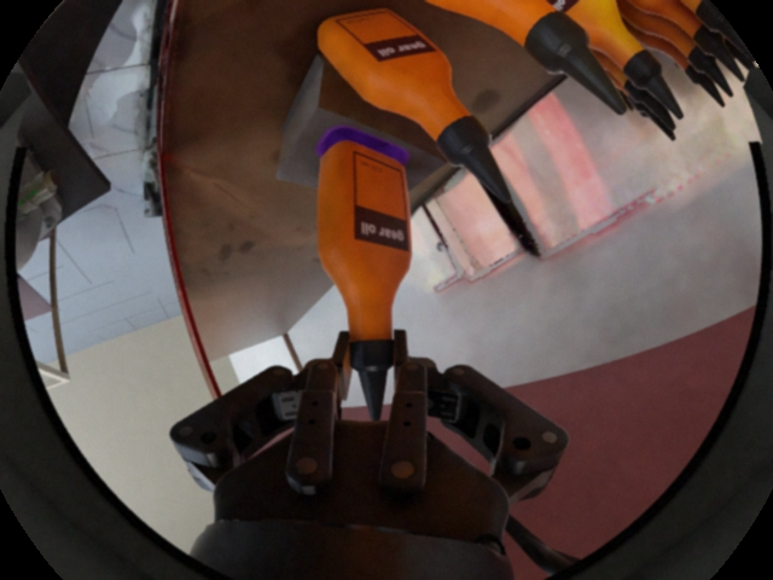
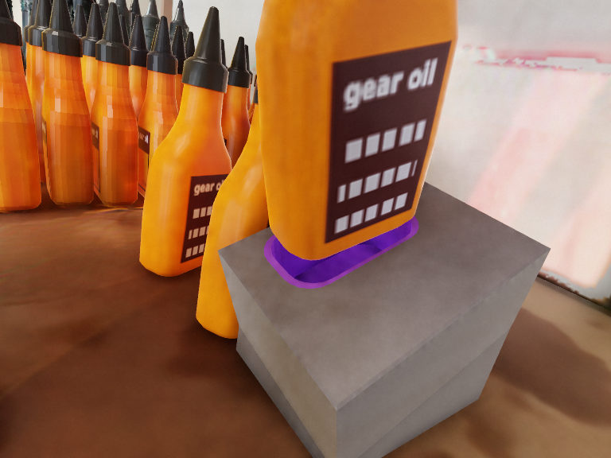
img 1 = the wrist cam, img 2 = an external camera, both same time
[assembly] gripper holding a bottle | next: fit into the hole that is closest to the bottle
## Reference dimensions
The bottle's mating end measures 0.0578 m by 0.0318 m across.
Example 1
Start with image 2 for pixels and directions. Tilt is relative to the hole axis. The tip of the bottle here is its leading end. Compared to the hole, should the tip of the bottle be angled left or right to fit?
Right.

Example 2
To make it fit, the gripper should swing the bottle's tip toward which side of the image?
Right

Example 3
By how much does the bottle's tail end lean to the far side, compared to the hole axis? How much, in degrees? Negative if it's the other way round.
-1

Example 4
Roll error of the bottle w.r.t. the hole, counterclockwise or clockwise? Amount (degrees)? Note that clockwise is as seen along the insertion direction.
clockwise, 4 degrees

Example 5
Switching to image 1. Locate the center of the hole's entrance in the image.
(364, 153)

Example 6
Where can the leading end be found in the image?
(363, 161)

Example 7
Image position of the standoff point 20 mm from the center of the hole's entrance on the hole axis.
(364, 176)

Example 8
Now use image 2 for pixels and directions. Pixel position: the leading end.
(343, 222)

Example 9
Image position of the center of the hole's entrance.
(343, 234)

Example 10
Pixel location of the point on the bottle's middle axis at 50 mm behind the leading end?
(354, 95)

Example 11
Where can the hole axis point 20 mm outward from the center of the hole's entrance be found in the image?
(343, 193)

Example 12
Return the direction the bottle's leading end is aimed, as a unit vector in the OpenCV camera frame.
[0.00, 0.75, 0.66]

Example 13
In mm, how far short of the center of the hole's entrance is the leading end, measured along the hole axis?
7 mm

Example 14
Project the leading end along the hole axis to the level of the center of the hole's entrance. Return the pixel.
(343, 235)

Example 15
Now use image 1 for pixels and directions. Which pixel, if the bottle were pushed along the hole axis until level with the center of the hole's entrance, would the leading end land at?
(363, 153)
